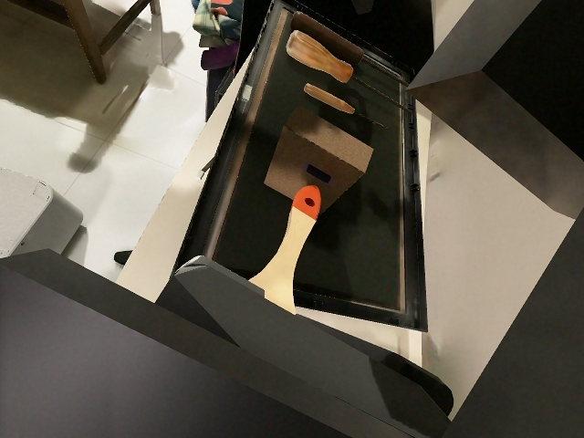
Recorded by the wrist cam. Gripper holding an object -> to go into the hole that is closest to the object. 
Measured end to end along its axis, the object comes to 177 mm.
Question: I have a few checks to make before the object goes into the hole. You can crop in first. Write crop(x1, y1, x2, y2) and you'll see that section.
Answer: crop(230, 130, 380, 280)
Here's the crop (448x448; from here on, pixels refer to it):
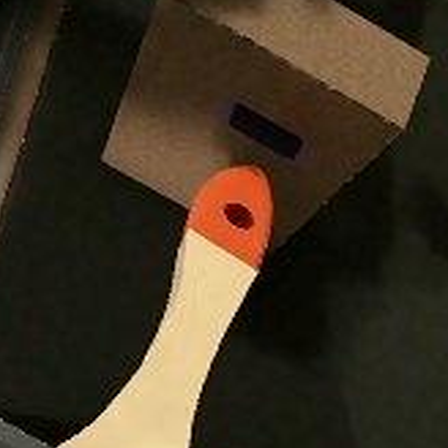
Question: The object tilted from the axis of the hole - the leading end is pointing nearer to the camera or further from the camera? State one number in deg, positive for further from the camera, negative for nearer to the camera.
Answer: 13
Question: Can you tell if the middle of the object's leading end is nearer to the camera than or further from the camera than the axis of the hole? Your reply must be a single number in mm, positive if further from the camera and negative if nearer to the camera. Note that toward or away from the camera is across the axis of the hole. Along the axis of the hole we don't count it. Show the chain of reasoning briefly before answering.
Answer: Leading end at [254, 174], hole at [264, 132]
Gap along the axis ≈ 16.0 mm
Pushed straight in, it lands at [273, 135]
Its miss has a component of 1.2 px nearer to the camera
Scale that way ≈ 2.15 px/mm
Offset = 1.2 / 2.15 = 0.6 mm
=> -0.6
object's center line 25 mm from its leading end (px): [226, 231]
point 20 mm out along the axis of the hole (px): [240, 182]
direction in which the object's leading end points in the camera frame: [0.36, -0.69, 0.63]
